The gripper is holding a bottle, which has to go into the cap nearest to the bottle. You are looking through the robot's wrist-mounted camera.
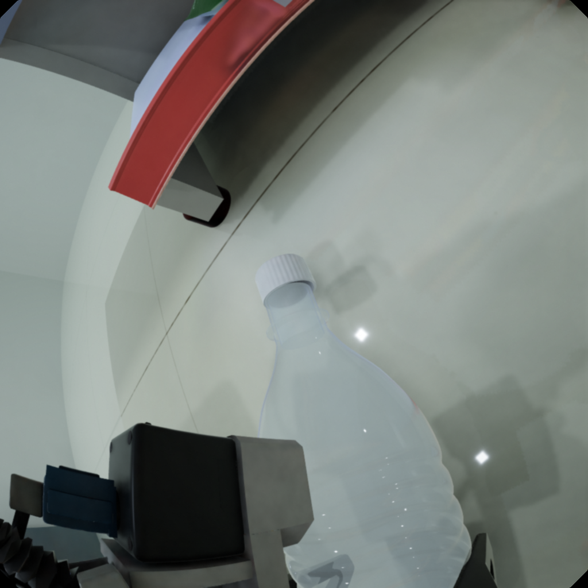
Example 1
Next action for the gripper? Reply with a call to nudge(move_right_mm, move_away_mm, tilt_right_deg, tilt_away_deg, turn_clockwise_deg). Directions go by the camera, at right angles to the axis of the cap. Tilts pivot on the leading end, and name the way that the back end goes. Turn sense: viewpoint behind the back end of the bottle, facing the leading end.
nudge(1.4, 3.6, 2, 3, 0)
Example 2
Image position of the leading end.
(288,296)
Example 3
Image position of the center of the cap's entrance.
(290,295)
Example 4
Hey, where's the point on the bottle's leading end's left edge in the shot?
(265,304)
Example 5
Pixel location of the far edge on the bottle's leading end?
(292,306)
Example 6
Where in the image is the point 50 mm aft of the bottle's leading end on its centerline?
(320,388)
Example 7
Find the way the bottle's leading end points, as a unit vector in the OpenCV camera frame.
[-0.30, -0.83, 0.48]
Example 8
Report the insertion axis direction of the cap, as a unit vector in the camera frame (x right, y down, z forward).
[-0.35, -0.83, 0.43]
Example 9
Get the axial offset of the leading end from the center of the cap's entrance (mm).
2 mm
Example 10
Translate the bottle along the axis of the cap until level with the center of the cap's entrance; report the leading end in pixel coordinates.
(286,293)
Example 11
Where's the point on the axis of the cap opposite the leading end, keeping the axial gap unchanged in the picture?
(291,298)
